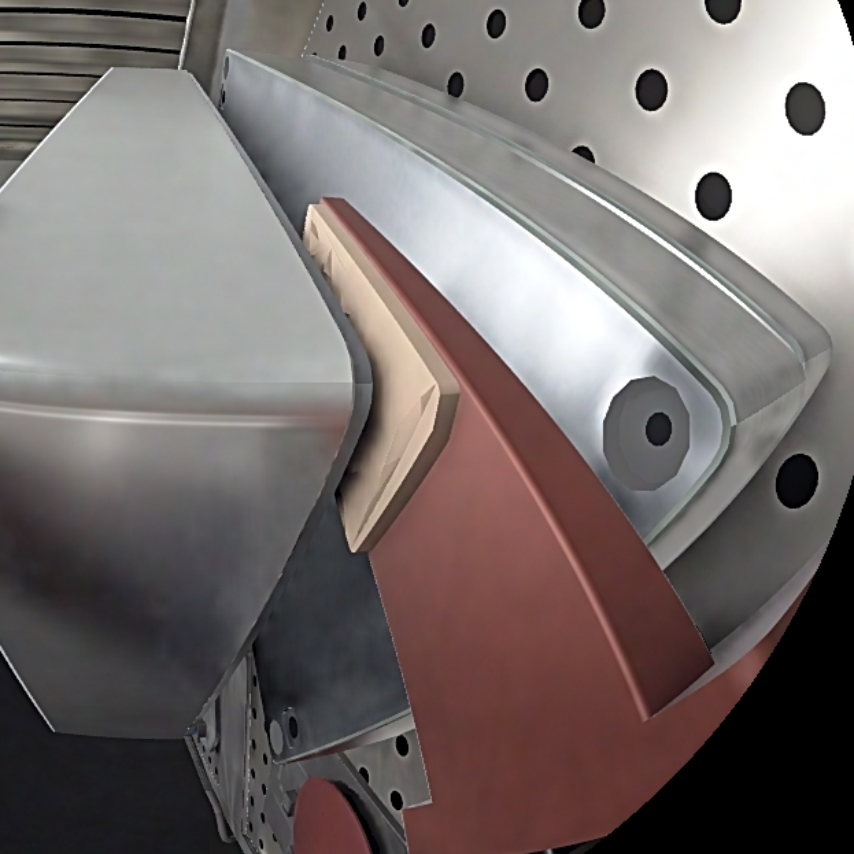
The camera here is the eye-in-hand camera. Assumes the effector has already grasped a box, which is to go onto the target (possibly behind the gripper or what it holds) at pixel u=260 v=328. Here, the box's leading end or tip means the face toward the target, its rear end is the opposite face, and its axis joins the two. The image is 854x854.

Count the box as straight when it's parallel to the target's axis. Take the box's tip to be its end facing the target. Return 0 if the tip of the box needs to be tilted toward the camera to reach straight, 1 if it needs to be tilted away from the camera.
1

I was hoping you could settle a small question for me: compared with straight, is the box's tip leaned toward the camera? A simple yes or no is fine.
Yes

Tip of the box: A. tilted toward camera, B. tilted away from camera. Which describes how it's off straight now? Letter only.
A

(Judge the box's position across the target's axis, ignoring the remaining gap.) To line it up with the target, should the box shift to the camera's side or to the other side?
the camera's side
